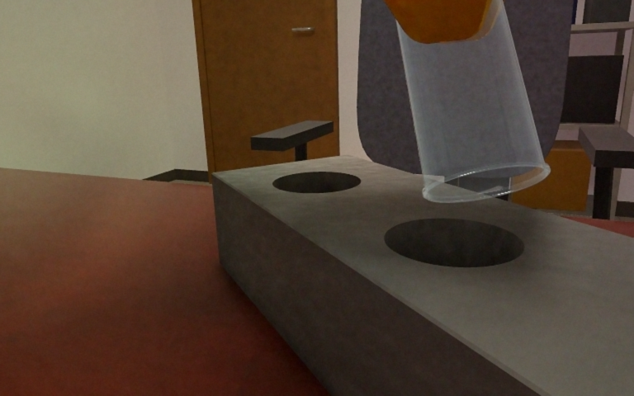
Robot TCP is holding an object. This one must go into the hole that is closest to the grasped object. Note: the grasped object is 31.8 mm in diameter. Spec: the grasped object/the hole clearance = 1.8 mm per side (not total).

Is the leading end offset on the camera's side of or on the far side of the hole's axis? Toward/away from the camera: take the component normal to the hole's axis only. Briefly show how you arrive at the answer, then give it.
Leading end at (483, 183), hole at (451, 239)
Gap along the axis ≈ 14.4 mm
Pushed straight in, it lands at (480, 235)
Its miss has a component of 6.0 px away from the camera
Scale that way ≈ 1.3 px/mm
Offset = 6.0 / 1.3 = 4.6 mm
Answer: Far side
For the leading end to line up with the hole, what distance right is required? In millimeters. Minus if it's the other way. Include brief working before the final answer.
Leading end at (483, 183), hole at (451, 239)
Gap along the axis ≈ 14.4 mm
Pushed straight in, it lands at (480, 235)
Its miss has a component of 28.4 px right
Scale that way ≈ 3.94 px/mm
Offset = 28.4 / 3.94 = 7.2 mm
Answer: -7.2
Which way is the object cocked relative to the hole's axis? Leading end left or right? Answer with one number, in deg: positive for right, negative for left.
15
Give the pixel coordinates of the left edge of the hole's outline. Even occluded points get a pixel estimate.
(384, 234)
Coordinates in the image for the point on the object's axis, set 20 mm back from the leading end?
(467, 108)
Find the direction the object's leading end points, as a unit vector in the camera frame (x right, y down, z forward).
[0.27, 0.95, 0.18]
